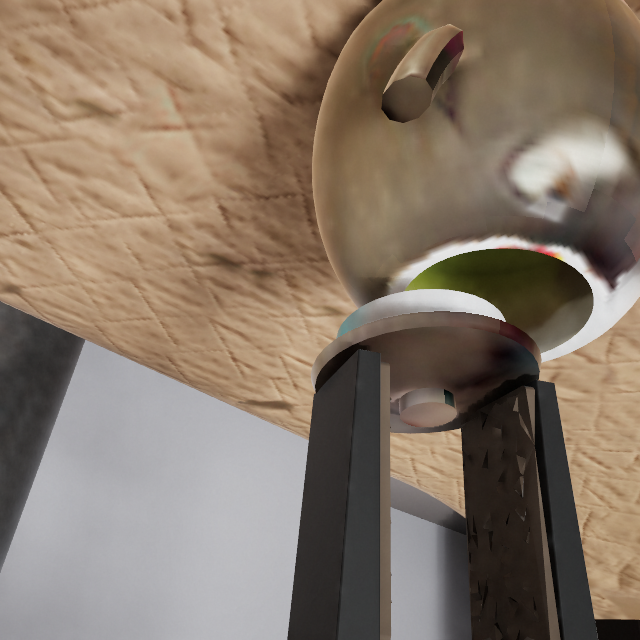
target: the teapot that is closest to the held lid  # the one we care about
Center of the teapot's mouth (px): [493, 311]
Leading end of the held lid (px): [420, 339]
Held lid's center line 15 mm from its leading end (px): [427, 403]
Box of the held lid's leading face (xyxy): [336, 288, 506, 380]
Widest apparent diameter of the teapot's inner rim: 194 px
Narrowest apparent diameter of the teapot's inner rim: 112 px
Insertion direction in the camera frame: [0.10, -0.81, 0.58]
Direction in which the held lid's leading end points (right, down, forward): [0.00, -0.83, 0.56]
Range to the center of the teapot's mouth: 14.9 cm
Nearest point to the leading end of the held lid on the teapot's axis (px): [495, 339]
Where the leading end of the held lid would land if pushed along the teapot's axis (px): [421, 311]
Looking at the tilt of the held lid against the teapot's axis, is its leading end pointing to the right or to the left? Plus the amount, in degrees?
Left, 6°
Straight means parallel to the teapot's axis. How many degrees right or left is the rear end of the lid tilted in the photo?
6° right.
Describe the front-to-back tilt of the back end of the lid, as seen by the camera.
Leaning away from the camera
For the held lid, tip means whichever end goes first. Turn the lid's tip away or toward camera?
away
